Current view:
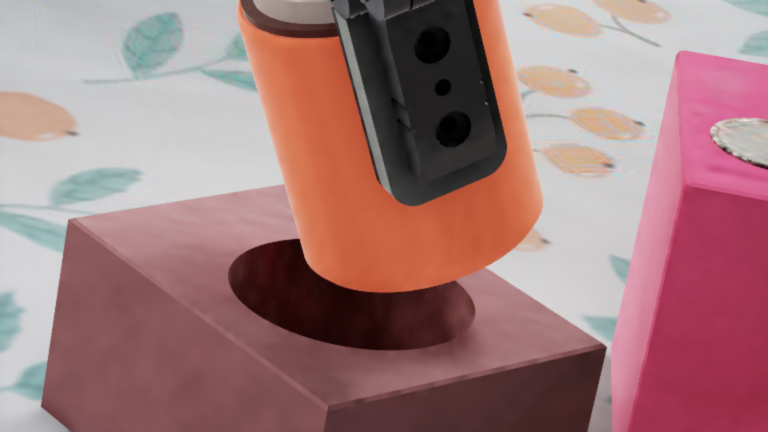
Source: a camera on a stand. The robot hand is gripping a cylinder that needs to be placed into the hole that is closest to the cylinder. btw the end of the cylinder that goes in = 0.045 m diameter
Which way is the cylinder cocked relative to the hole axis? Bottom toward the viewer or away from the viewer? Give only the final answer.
Away
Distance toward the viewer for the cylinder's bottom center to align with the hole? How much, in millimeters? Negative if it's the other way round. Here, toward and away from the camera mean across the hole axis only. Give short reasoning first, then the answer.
Bottom at [424, 227], hole at [352, 292]
Gap along the axis ≈ 13.1 mm
Pushed straight in, it lands at [411, 292]
Its miss has a component of 11.4 px away from the viewer
Scale that way ≈ 2.3 px/mm
Offset = 11.4 / 2.3 = 5.0 mm
Answer: +5.0
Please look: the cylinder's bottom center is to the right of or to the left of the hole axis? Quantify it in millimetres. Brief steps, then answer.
Bottom at [424, 227], hole at [352, 292]
Gap along the axis ≈ 13.1 mm
Pushed straight in, it lands at [411, 292]
Its miss has a component of 58.3 px to the right
Scale that way ≈ 5.48 px/mm
Offset = 58.3 / 5.48 = 10.6 mm
Answer: Right, 10.6 mm
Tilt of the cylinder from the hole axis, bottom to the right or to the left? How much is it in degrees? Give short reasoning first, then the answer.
Bottom at [424, 227]
10 mm back along its center line: [412, 180]
If it were straight, that would be at [434, 177]
The difference has a component of 20.7 px to the left
At about 5.56 px/mm, that's 20.7 / 5.56 = 3.7 mm
Its back end leans asin(3.7 / 10) = 22° that way, so its bottom points to the right
Answer: Right, 22°
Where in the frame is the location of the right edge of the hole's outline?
[476, 316]
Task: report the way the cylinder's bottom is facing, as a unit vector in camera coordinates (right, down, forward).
[0.22, 0.85, 0.49]
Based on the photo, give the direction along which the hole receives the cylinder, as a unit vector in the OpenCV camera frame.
[-0.18, 0.90, 0.40]
